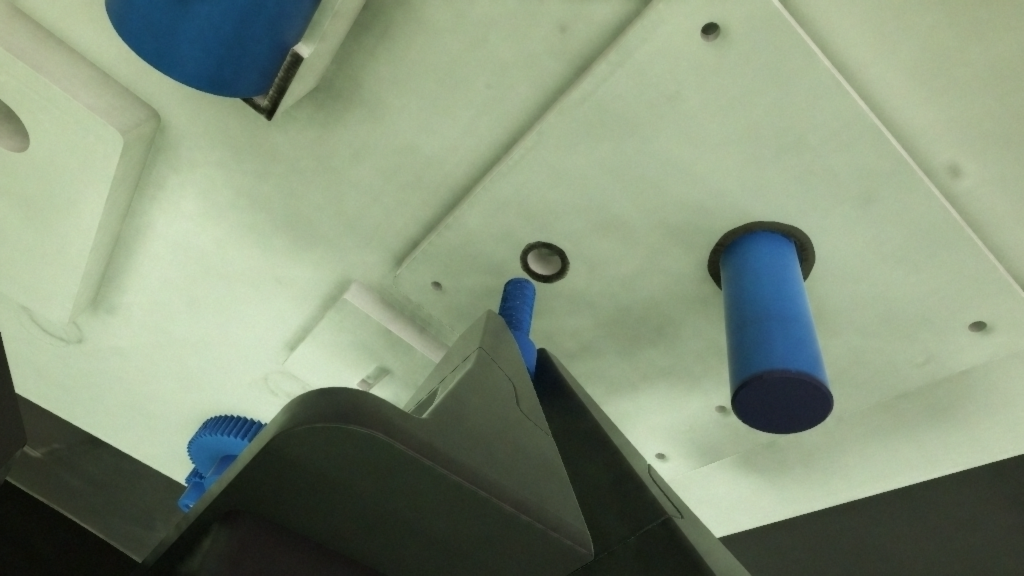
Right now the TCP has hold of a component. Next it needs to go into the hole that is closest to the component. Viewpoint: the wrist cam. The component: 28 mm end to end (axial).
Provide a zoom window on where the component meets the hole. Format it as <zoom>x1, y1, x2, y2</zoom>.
<zoom>450, 200, 600, 350</zoom>
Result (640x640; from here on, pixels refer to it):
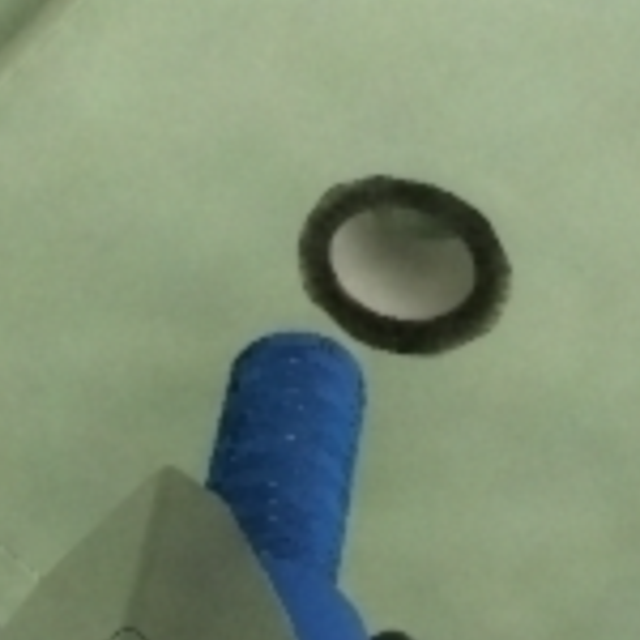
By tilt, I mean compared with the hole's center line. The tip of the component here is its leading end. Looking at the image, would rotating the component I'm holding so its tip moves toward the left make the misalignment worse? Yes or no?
Yes
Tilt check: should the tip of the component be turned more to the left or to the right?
right
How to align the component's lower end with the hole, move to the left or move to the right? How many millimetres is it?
3.6 mm right
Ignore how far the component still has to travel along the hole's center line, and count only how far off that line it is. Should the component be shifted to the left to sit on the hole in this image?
No
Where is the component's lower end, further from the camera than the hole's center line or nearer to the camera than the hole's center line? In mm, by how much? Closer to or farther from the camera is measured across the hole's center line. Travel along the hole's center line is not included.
4.2 mm further
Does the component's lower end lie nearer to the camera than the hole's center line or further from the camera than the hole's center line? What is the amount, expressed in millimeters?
4.2 mm further
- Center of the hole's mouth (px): (401, 268)
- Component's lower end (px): (298, 384)
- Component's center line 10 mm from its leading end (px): (275, 503)
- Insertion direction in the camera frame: [0.23, -0.63, 0.74]
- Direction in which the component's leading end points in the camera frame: [0.13, -0.64, 0.76]
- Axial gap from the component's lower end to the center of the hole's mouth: 7.8 mm
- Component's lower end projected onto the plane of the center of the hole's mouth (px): (326, 301)
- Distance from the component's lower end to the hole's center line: 5.5 mm
